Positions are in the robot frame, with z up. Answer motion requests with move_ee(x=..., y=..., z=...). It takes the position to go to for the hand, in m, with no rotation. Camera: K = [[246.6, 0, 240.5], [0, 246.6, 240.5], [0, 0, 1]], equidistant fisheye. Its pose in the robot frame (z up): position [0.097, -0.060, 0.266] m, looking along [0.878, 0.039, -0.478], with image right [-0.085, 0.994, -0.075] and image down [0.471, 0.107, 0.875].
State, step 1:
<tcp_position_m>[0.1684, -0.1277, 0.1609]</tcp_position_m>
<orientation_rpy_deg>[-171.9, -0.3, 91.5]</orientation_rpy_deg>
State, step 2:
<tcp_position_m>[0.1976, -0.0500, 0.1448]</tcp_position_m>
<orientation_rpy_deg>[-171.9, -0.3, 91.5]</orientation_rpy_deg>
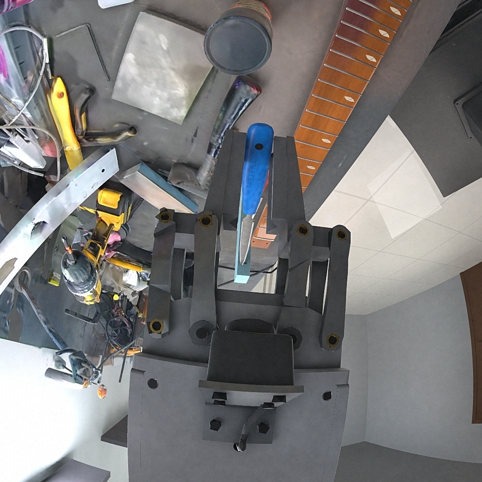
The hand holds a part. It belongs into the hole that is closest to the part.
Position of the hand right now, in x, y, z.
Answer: [0.1976, -0.0500, 0.1448]
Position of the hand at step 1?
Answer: [0.1684, -0.1277, 0.1609]
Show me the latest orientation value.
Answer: [-171.9, -0.3, 91.5]
